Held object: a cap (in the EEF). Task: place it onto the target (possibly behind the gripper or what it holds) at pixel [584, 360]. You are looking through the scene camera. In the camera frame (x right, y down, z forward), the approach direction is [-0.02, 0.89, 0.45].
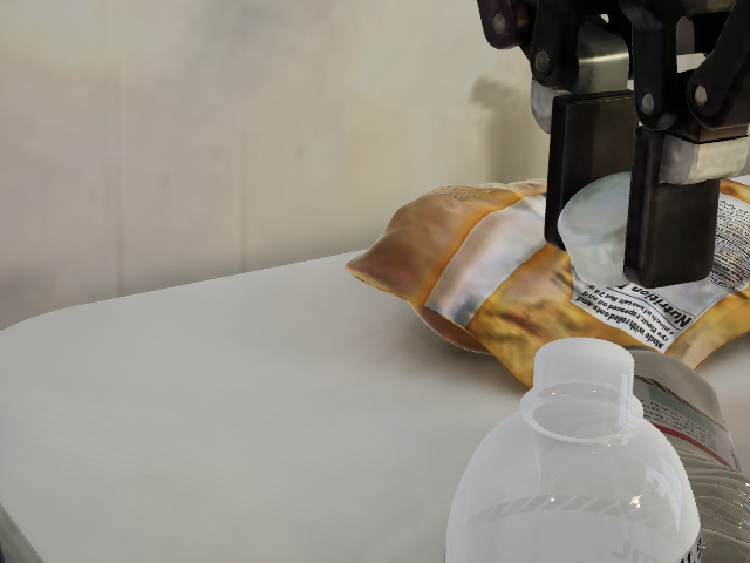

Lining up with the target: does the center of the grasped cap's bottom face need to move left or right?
left
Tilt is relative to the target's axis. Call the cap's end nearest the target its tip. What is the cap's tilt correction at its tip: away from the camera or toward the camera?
The tip needs 10° toward the camera.
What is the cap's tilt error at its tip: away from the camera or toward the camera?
The tip is off by 10° away from the camera.
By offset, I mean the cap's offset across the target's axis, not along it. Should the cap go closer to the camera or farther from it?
Closer
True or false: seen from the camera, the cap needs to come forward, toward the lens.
True
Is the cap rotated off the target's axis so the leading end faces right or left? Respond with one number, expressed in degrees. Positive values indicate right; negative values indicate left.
23
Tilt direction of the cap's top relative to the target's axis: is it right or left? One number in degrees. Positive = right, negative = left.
-23
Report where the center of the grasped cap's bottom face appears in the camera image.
(629, 250)
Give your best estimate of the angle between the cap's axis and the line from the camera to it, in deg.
58
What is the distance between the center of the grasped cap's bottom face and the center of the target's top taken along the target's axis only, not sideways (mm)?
29
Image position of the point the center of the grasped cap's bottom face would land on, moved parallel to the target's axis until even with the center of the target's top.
(622, 359)
